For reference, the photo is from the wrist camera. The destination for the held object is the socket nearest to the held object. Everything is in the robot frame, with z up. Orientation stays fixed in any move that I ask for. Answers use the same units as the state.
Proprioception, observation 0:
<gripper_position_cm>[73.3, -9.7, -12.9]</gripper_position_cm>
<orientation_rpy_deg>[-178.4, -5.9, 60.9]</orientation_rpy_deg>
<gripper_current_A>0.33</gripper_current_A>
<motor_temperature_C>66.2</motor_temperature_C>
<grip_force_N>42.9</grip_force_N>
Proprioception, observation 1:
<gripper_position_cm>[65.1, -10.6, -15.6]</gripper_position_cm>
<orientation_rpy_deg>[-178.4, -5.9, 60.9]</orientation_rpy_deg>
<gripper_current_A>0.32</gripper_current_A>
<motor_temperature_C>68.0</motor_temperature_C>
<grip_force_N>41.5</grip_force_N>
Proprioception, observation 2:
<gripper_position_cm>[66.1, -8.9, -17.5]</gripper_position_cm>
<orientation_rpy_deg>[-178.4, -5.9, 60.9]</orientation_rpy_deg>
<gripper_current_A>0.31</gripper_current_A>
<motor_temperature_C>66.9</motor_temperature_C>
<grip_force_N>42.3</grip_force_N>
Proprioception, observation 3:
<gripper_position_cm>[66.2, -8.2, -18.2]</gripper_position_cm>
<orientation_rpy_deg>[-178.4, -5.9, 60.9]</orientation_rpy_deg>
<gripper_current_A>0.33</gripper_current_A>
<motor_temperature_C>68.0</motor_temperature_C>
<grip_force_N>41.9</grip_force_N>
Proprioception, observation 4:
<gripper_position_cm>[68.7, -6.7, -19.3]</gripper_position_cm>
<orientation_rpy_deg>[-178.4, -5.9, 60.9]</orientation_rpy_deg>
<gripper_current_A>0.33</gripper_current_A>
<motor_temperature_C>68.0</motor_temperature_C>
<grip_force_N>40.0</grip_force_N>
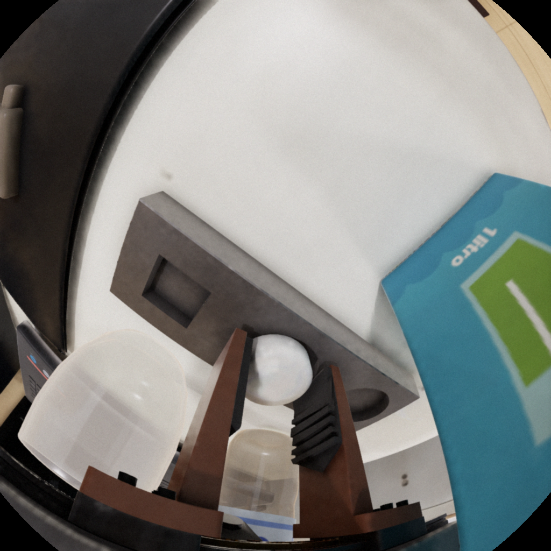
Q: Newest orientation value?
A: [-178.4, -5.9, 60.9]
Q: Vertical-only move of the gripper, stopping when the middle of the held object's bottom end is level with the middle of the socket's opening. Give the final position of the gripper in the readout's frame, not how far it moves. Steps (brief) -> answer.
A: Now at [68.7, -6.7, -19.3]
Move by [0.0, 0.0, -0.4]
x: 68.7 + 0.0 = 68.7
y: -6.7 + 0.0 = -6.7
z: -19.3 - 0.4 = -19.7
Answer: [68.7, -6.7, -19.7]
